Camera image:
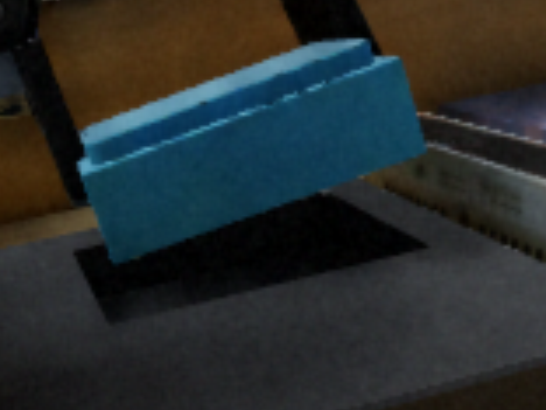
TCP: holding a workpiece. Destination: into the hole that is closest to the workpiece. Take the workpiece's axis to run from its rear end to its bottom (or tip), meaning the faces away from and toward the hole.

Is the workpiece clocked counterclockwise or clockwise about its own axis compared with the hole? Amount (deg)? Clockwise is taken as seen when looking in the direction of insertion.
8° clockwise
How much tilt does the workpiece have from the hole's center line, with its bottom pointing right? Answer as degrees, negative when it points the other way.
12
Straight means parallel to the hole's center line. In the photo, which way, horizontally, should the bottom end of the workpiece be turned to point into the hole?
Left
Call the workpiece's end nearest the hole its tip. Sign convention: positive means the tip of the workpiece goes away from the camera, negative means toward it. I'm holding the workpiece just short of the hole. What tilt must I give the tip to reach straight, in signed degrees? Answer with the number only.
4
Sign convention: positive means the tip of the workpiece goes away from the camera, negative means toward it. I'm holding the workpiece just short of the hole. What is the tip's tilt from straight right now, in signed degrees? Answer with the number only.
-4
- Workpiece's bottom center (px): (245, 192)
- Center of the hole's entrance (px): (235, 249)
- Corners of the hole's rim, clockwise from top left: (72, 251), (329, 192), (431, 246), (108, 325)
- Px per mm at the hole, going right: 4.6
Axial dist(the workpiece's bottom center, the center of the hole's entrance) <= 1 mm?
No
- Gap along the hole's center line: 13 mm
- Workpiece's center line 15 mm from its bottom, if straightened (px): (239, 126)
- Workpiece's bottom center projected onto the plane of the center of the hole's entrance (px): (249, 248)
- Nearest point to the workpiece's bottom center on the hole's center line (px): (230, 193)
